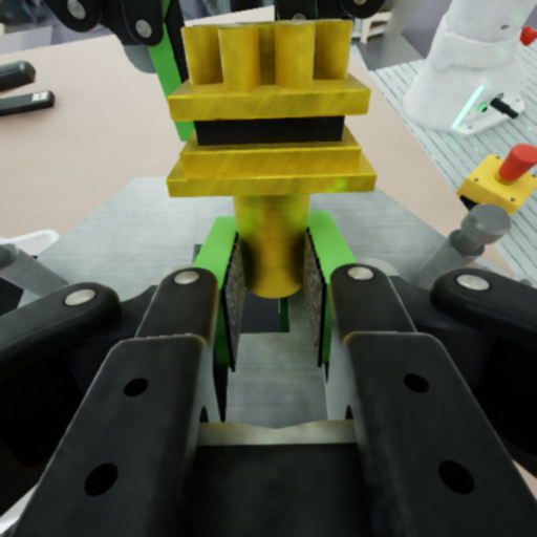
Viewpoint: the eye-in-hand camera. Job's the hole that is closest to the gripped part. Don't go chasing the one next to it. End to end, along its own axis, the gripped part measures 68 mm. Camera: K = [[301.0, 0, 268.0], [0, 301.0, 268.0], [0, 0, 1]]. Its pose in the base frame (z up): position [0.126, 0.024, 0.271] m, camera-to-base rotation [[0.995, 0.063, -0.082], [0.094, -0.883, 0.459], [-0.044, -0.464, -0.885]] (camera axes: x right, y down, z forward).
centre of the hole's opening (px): (238, 284)
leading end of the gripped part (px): (273, 275)
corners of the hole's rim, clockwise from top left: (194, 244), (286, 241), (289, 332), (183, 334)
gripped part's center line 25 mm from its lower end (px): (271, 212)
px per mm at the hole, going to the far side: 2.4
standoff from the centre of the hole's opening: 7 mm
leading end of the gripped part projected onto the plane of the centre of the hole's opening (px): (274, 284)
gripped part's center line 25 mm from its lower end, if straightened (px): (271, 235)

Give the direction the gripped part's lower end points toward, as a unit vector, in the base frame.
[0.03, -0.37, -0.93]

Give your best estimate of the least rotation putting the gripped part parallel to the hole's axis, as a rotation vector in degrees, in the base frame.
[22, 2, 0]

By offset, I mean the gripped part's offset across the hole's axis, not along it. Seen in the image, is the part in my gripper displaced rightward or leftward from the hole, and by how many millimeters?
Rightward, 13 mm

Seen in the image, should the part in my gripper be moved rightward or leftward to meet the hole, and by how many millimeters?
Leftward, 13 mm

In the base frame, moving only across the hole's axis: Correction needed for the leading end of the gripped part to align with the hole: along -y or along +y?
-y

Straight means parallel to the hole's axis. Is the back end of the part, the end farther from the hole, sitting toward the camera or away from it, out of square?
Away from it

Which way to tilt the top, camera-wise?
Toward the camera.

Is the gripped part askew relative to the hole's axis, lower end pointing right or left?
left

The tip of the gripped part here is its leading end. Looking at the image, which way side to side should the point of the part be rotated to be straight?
Right

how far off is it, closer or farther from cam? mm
closer, 3 mm

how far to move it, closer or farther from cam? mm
farther, 3 mm
